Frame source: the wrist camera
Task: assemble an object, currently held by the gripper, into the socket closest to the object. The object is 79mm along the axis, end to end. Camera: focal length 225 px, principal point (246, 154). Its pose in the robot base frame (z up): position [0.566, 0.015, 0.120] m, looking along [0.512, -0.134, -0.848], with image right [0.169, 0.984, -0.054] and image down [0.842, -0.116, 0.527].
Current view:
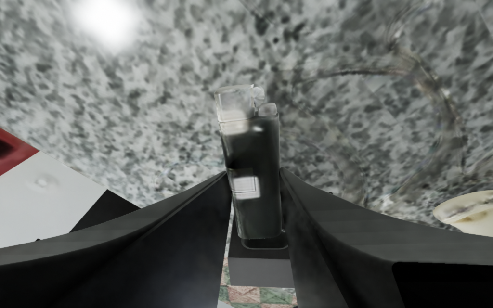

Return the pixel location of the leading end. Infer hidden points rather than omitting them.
(259, 231)
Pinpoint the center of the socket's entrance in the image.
(266, 237)
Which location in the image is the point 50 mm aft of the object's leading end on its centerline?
(251, 152)
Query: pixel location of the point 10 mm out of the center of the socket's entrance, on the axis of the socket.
(266, 225)
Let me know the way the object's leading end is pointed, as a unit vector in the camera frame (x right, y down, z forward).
[0.11, 0.87, 0.48]
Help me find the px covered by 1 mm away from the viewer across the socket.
1.5
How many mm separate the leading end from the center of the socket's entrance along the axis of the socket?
3 mm
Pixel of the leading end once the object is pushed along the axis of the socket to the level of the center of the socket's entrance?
(259, 234)
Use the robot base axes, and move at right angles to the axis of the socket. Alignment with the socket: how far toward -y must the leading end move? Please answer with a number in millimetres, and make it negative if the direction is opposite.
-4
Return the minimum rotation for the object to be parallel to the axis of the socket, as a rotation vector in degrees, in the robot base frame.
[0, 3, -5]
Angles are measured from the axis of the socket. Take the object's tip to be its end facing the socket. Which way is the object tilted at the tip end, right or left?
Right
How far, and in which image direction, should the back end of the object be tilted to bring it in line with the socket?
5° to the right
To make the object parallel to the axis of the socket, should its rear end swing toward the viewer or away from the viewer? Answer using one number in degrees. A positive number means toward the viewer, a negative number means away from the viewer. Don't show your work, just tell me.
2
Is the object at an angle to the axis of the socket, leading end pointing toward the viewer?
yes
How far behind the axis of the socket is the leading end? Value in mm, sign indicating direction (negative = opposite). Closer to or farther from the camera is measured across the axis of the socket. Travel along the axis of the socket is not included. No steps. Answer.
2
